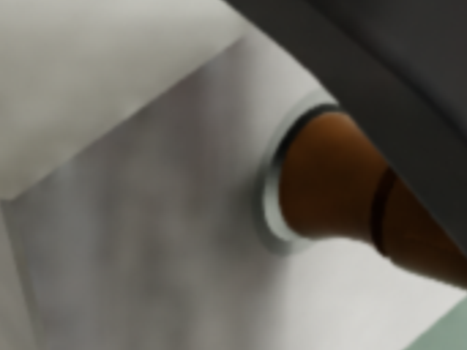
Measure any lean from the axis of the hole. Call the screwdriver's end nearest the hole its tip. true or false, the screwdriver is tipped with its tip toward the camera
false
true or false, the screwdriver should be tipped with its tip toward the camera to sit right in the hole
true
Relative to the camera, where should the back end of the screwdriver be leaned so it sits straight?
Away from the camera
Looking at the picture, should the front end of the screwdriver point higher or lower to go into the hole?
higher
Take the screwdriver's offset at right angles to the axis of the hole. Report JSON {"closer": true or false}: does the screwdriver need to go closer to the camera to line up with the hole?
{"closer": false}
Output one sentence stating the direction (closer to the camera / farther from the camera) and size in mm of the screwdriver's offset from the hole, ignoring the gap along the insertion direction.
The screwdriver is 5.2 mm closer to the camera.
